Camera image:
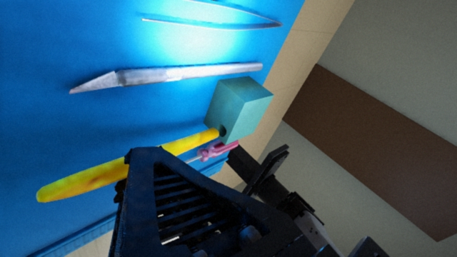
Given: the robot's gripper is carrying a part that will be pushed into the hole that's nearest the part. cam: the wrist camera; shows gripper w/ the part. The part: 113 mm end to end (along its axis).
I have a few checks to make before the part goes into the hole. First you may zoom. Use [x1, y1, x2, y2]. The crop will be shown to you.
[160, 90, 260, 190]
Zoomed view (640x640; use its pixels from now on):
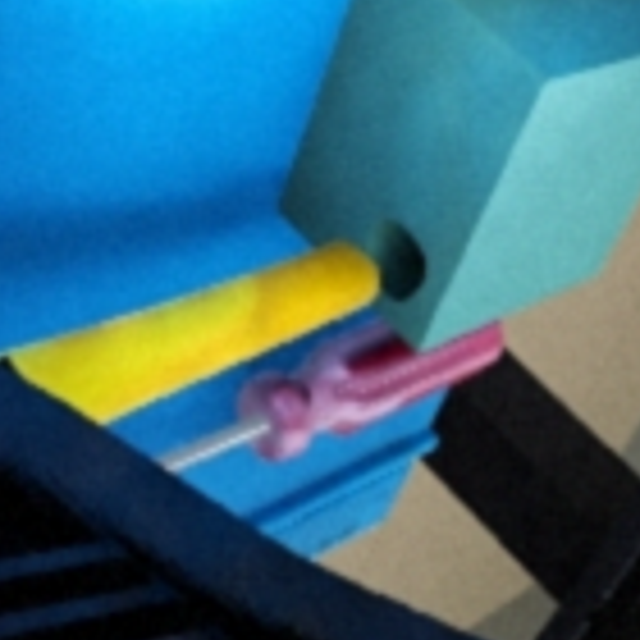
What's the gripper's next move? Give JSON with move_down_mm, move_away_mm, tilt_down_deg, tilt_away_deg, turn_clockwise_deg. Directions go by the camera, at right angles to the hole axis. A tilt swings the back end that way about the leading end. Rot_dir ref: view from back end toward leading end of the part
{"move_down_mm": 0.2, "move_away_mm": 0.2, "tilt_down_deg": -1, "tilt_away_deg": 11, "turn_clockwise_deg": 0}
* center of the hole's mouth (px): (394, 259)
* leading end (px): (359, 270)
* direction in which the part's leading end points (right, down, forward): [0.54, -0.21, 0.82]
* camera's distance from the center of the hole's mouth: 17.5 cm
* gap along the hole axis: 6.4 mm
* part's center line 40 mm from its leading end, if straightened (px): (86, 370)
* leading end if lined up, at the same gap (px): (358, 273)
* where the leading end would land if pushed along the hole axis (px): (394, 257)
